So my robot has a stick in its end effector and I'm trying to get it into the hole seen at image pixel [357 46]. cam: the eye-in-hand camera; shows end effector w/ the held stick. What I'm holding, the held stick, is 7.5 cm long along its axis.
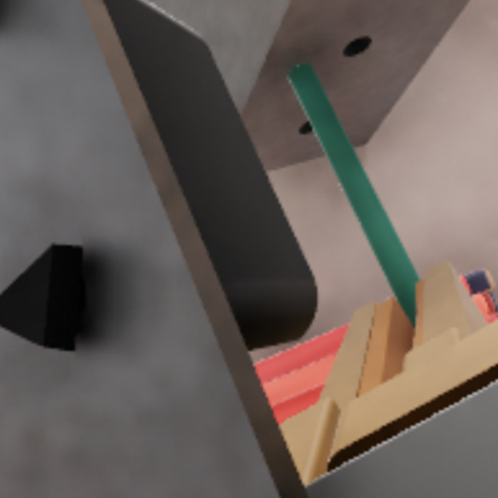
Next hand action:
Shift the stick 12 mm right and 8 mm away from the camera. Then push it straight in.
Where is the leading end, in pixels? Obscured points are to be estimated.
(298, 69)
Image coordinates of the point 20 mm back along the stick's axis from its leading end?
(344, 161)
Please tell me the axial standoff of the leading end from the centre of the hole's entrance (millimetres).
2
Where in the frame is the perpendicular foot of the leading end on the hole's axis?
(362, 56)
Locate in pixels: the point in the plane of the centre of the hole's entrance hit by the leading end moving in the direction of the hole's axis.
(293, 59)
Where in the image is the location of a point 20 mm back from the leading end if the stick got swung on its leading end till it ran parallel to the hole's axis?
(345, 160)
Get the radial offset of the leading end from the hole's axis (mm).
14
